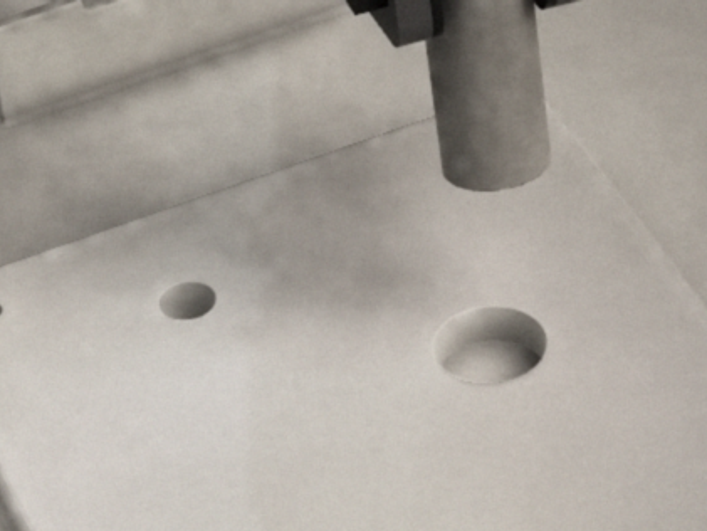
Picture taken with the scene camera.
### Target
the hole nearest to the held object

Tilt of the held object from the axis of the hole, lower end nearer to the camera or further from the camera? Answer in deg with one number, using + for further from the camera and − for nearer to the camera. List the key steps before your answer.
If it were straight, the held object would be seen about 50° from end-on
It's seen about 63° from end-on
Its upper end leans 63 - 50 = 13° further from the camera, so its lower end points nearer to the camera
=> -13
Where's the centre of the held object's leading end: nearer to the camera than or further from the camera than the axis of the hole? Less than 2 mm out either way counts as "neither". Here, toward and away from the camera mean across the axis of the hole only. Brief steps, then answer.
Lower end at [497, 167], hole at [489, 344]
Gap along the axis ≈ 30.6 mm
Pushed straight in, it lands at [507, 320]
Its miss has a component of 22.2 px further from the camera
Scale that way ≈ 4.38 px/mm
Offset = 22.2 / 4.38 = 5.1 mm
=> further
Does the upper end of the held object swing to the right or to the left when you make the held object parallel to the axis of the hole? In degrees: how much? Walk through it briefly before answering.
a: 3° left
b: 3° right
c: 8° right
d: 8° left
Lower end at [497, 167]
20 mm back along its center line: [482, 44]
If it were straight, that would be at [490, 59]
The difference has a component of 6.8 px to the left
At about 6.99 px/mm, that's 6.8 / 6.99 = 1.0 mm
Its upper end leans asin(1.0 / 20) = 3° that way, so its lower end points to the right
=> b
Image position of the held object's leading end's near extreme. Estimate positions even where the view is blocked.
[498, 192]
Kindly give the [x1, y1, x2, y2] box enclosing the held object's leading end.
[443, 142, 551, 193]
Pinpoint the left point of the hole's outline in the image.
[432, 348]
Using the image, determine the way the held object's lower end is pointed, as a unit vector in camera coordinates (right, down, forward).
[0.19, 0.82, 0.55]
